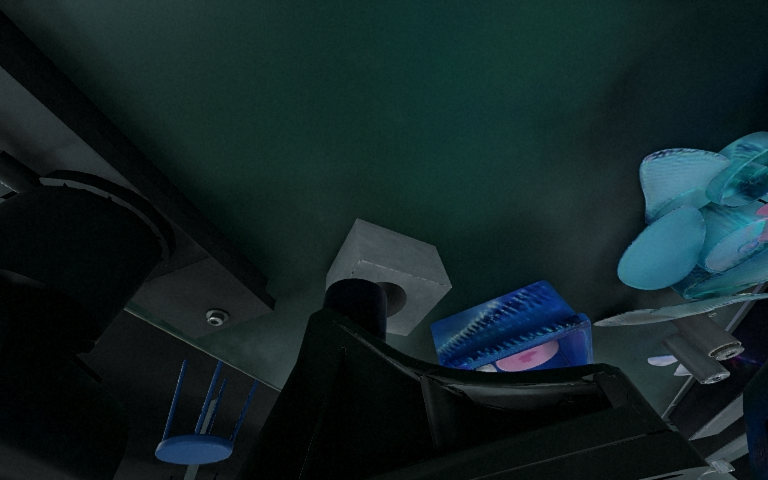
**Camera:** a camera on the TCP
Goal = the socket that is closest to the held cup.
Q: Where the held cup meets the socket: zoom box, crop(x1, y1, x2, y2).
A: crop(240, 160, 430, 350)
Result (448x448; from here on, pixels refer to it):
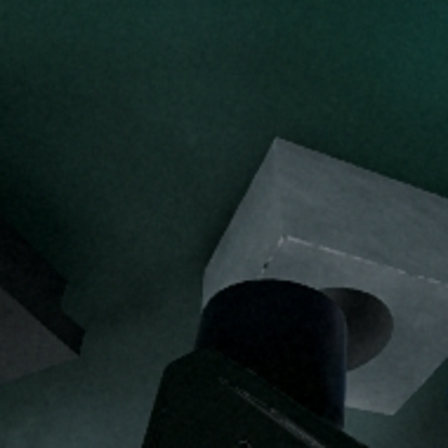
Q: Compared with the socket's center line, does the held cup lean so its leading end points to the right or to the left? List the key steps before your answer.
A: Leading end at (274, 323)
10 mm back along its center line: (269, 358)
If it were straight, that would be at (275, 356)
The difference has a component of 6.4 px to the left
At about 4.16 px/mm, that's 6.4 / 4.16 = 1.5 mm
Its rear end leans asin(1.5 / 10) = 9° that way, so its leading end points to the right
Final answer: right
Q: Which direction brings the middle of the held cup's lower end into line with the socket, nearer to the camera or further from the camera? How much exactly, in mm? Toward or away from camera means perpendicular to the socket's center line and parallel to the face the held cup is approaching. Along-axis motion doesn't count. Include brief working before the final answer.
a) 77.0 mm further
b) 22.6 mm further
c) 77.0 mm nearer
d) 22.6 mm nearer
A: Leading end at (274, 323), socket at (327, 334)
Gap along the axis ≈ 12.5 mm
Pushed straight in, it lands at (272, 287)
Its miss has a component of 53.0 px nearer to the camera
Scale that way ≈ 2.35 px/mm
Offset = 53.0 / 2.35 = 22.6 mm
Final answer: b
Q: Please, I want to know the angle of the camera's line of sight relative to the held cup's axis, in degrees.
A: 56°
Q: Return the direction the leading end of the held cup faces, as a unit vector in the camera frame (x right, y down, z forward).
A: [0.04, -0.68, 0.73]
